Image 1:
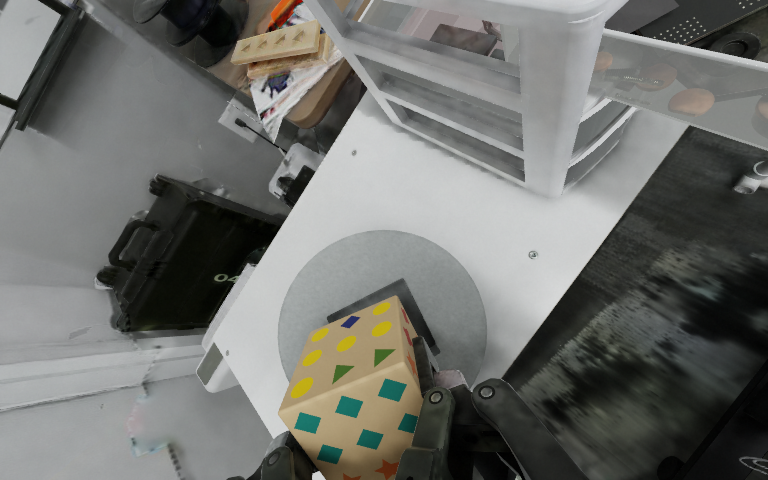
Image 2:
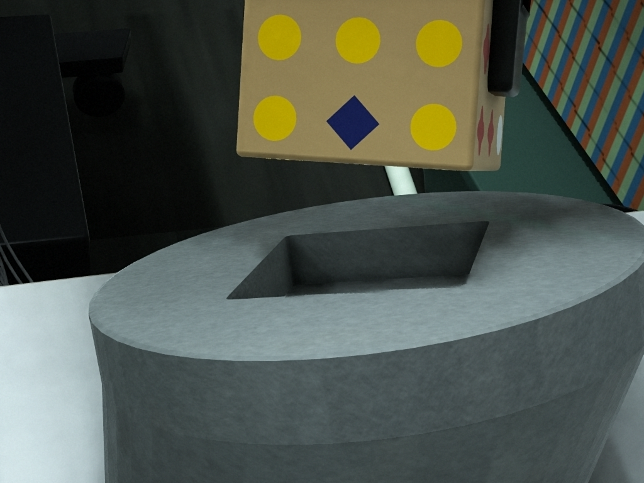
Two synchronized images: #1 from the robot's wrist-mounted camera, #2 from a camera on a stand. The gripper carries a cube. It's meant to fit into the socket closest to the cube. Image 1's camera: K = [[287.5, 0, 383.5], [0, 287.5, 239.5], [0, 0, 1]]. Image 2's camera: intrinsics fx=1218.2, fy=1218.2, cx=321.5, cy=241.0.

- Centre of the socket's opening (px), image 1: [384, 335]
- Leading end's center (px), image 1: [373, 350]
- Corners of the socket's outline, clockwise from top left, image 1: [325, 317], [403, 277], [441, 352], [365, 392]
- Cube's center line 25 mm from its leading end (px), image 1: [372, 380]
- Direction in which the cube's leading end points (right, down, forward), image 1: [-0.01, -0.28, 0.96]
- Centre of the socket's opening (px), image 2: [365, 257]
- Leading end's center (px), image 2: [376, 164]
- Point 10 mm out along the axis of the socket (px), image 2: [360, 221]
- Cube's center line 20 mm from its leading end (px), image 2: [381, 86]
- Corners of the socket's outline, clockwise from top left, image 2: [286, 235], [490, 220], [464, 285], [224, 300]
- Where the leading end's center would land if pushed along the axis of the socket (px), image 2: [388, 259]
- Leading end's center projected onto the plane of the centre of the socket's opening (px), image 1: [373, 335]

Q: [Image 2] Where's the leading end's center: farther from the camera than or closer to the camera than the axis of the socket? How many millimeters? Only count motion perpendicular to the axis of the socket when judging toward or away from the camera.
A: 4.9 mm closer

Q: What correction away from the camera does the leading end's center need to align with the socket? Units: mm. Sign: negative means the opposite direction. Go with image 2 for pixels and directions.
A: 4.9

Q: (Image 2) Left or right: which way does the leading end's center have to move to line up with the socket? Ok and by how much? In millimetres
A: 5.9 mm left

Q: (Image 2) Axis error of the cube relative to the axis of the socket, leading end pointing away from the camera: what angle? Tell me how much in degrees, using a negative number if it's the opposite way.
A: -10.3

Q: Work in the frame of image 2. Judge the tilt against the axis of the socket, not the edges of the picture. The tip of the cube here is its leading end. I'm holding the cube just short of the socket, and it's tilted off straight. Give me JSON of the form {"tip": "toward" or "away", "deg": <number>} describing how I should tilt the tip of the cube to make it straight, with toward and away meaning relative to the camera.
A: {"tip": "away", "deg": 10.3}

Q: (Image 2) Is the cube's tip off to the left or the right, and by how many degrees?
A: The left, 11.0°

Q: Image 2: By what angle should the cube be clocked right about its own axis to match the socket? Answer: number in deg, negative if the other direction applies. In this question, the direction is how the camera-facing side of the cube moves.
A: 1.2
